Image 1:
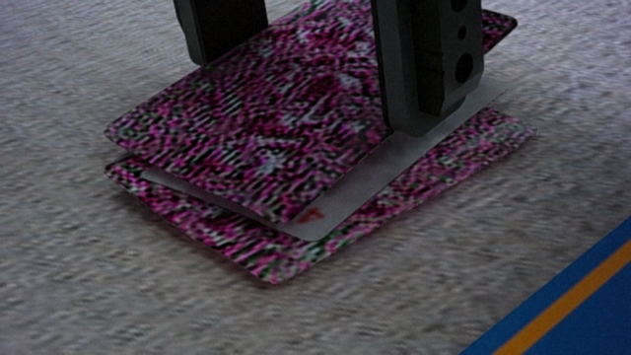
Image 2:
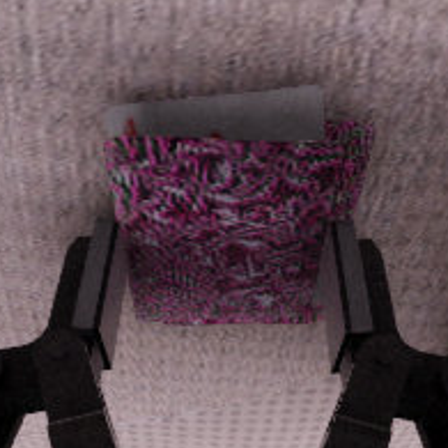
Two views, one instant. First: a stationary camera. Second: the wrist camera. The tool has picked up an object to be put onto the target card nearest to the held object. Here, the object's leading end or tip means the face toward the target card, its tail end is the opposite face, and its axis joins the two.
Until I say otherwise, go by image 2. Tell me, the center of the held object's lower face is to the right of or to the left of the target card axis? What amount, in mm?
0.8 mm left
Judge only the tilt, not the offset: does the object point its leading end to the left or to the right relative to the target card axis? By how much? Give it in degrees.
1.1° left
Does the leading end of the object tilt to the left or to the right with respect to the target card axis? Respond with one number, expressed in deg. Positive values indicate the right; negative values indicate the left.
-1.1
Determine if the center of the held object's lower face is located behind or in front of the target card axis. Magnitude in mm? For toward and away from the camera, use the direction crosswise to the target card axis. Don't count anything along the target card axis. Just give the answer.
0.2 mm in front
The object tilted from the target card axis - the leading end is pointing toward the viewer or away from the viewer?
Toward
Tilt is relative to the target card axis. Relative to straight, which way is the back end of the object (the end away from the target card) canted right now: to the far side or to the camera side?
Far side
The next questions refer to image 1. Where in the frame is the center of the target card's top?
(323, 119)
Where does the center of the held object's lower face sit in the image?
(319, 85)
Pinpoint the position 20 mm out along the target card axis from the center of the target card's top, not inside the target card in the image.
(320, 41)
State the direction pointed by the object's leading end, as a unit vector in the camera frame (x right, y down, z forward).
[0.14, 0.78, 0.61]
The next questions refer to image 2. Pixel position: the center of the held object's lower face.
(225, 244)
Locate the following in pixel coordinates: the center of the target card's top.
(228, 223)
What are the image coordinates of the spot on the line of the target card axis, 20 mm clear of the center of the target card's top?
(228, 273)
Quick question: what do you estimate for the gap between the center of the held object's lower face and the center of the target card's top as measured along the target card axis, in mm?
8.8
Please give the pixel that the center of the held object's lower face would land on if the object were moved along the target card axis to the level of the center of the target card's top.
(225, 223)
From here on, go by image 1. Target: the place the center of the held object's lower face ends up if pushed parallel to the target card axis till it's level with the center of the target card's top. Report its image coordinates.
(321, 118)
